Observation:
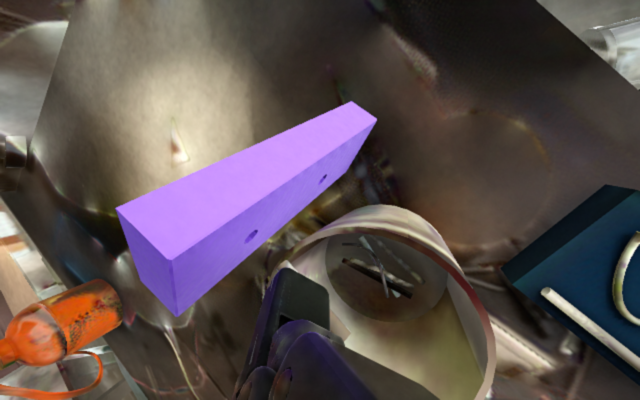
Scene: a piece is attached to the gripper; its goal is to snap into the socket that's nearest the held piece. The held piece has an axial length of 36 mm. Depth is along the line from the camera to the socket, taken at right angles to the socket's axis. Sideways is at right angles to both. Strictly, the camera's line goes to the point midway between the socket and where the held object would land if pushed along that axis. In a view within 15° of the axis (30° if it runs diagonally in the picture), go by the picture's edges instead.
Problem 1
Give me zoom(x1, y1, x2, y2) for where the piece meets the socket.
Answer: zoom(210, 200, 310, 300)
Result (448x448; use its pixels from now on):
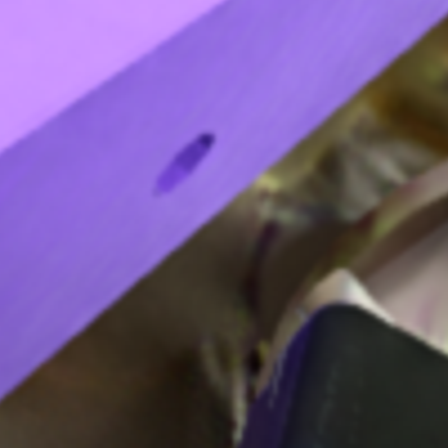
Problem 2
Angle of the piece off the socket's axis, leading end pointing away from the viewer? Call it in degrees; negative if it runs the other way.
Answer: 5
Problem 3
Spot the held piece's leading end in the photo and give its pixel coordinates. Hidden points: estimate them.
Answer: [321, 290]
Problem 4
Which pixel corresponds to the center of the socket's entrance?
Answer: [184, 164]
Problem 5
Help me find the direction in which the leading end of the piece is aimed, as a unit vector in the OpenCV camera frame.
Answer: [-0.69, -0.67, 0.29]
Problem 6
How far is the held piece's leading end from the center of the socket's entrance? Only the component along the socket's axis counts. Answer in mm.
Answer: 17 mm
